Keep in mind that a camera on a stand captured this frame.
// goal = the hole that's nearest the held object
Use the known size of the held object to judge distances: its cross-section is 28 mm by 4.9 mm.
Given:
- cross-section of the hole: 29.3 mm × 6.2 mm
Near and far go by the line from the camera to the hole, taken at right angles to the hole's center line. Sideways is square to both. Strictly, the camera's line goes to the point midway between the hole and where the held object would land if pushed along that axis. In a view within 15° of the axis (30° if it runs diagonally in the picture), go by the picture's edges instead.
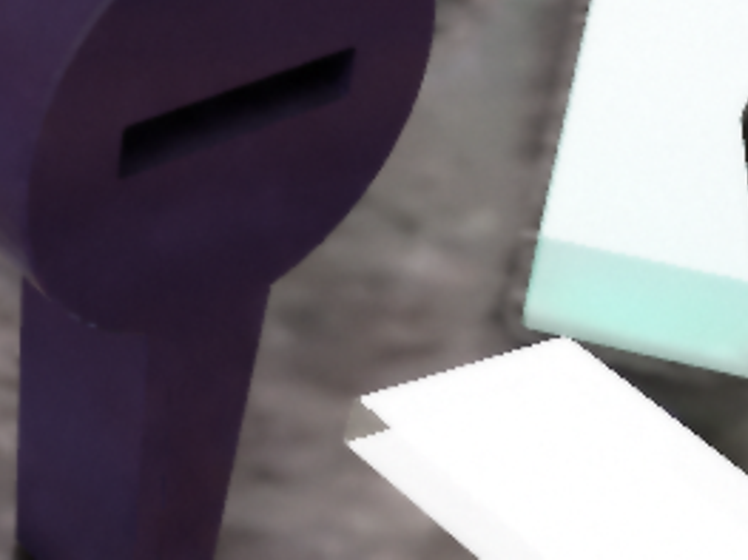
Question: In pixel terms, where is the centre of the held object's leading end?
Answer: [455, 385]
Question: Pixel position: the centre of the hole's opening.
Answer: [238, 111]
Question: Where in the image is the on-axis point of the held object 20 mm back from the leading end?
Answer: [607, 509]
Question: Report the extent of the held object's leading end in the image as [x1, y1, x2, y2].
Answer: [338, 332, 566, 441]
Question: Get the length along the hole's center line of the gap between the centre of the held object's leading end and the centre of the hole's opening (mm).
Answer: 34.3 mm
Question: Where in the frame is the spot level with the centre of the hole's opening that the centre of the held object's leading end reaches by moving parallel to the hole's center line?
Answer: [224, 194]
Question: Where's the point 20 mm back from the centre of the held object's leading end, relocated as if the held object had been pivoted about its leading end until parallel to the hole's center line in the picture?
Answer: [606, 511]
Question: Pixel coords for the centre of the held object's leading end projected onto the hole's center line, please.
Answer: [474, 300]
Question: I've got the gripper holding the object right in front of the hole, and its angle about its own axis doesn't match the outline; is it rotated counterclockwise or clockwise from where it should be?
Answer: It's rotated 8° clockwise from where it should be.
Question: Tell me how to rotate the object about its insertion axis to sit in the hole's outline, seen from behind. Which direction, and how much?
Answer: Counterclockwise, 8 degrees
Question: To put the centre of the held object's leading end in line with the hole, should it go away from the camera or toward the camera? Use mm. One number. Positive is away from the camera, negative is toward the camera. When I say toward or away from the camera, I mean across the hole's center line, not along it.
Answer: -6.6
